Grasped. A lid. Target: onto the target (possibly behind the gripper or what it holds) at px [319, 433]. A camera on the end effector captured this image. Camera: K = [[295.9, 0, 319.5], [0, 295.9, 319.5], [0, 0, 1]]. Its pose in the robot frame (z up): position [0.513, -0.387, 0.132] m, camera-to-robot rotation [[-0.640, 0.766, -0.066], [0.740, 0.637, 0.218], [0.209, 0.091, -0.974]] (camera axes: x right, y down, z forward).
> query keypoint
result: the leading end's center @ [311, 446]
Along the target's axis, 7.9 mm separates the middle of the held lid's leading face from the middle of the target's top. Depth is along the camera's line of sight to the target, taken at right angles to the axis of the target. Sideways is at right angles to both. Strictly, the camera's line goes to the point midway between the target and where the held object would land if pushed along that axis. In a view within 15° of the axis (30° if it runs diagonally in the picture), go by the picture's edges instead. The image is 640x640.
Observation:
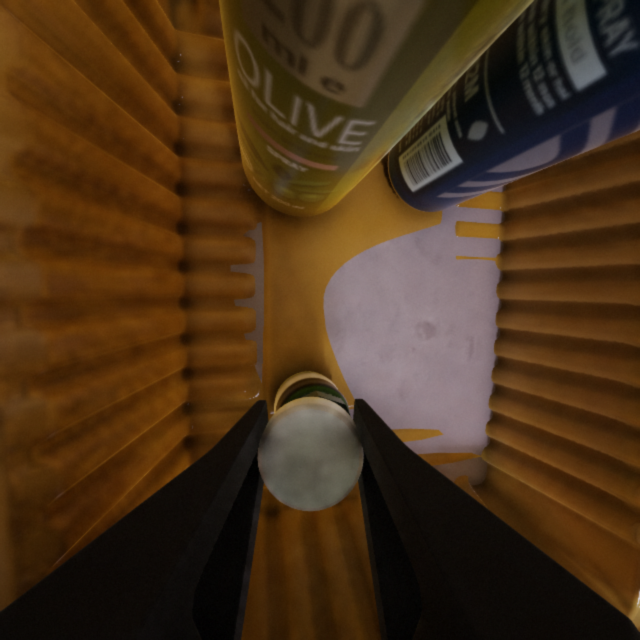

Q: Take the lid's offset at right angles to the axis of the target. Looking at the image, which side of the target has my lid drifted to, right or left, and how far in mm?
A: Left, 4.4 mm
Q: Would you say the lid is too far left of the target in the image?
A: Yes
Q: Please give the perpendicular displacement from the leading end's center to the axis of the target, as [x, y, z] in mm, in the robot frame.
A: [-3.2, 3.4, 0.0]
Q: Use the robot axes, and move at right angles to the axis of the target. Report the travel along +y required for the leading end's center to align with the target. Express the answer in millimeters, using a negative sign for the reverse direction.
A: 3.4
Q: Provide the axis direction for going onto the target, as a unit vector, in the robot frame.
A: [0.00, 0.00, -1.00]
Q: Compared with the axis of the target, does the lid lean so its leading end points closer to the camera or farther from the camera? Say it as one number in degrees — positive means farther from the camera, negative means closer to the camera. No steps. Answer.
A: 10
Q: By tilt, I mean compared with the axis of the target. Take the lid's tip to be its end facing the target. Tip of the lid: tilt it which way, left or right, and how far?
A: 8° to the left
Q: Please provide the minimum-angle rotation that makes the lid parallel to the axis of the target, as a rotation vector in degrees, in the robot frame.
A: [-13, -2, 0]
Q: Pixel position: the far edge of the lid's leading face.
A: [328, 493]
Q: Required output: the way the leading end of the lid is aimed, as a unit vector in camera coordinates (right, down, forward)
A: [-0.02, 0.02, 1.00]
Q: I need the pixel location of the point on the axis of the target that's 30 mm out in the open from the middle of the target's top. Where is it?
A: [343, 486]
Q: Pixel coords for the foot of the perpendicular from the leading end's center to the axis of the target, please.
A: [324, 444]
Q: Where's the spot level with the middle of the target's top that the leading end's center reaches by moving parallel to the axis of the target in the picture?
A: [307, 435]
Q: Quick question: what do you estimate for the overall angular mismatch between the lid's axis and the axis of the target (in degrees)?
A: 13°
